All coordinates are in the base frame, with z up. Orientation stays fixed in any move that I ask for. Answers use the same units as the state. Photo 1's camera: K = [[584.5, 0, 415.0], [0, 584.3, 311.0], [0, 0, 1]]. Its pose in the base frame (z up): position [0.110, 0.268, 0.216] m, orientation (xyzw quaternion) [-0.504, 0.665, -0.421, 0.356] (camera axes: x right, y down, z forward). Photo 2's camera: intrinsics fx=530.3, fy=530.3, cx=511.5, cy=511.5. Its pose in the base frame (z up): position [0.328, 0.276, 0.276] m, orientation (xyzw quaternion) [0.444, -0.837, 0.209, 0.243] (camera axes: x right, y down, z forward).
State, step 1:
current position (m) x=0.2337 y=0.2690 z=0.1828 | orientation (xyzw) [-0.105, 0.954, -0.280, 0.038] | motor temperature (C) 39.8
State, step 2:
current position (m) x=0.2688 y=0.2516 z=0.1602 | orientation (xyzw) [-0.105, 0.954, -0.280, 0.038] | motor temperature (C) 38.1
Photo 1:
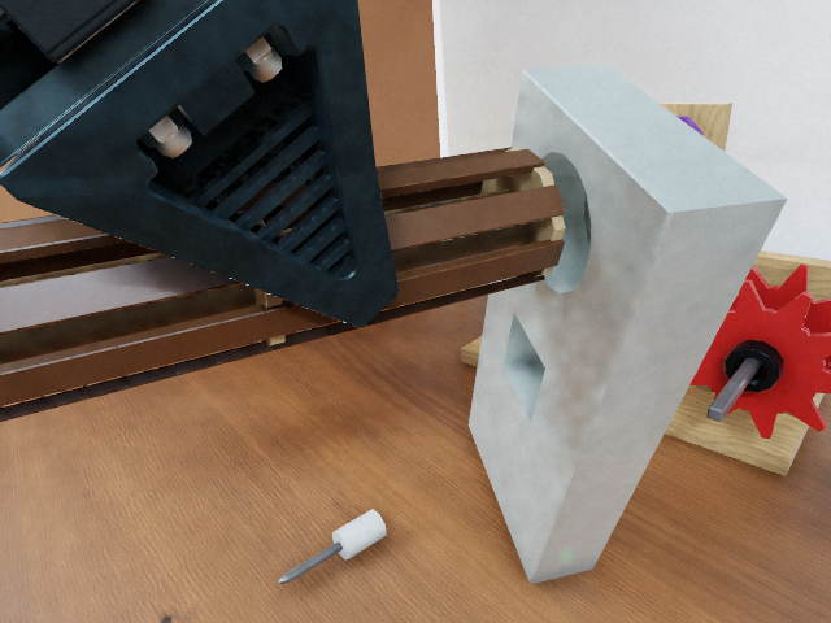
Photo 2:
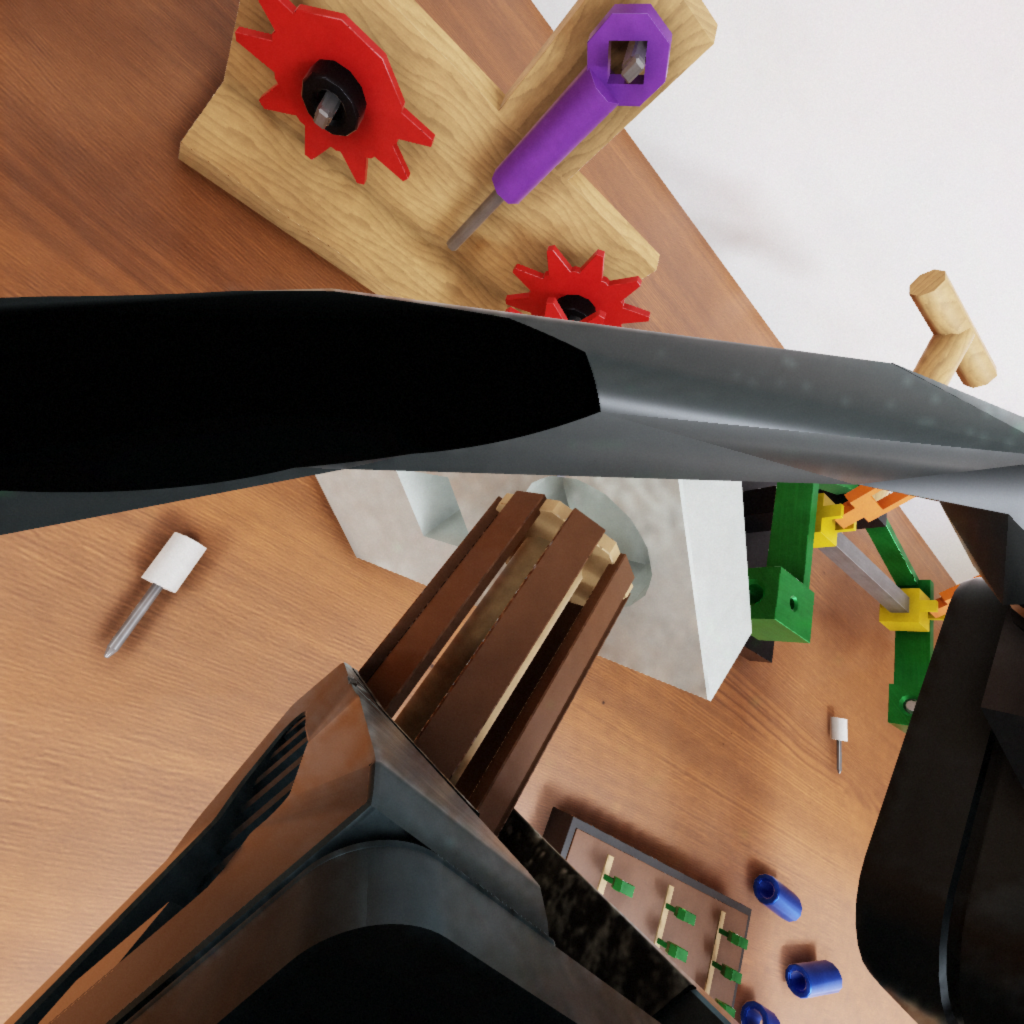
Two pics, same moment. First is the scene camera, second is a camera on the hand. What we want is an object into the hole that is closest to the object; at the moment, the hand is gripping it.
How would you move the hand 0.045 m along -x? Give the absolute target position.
x=0.2238 y=0.2516 z=0.1602

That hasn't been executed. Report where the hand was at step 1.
x=0.2337 y=0.2690 z=0.1828

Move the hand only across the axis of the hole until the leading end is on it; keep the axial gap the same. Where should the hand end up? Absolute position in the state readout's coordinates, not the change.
x=0.2643 y=0.2516 z=0.1577
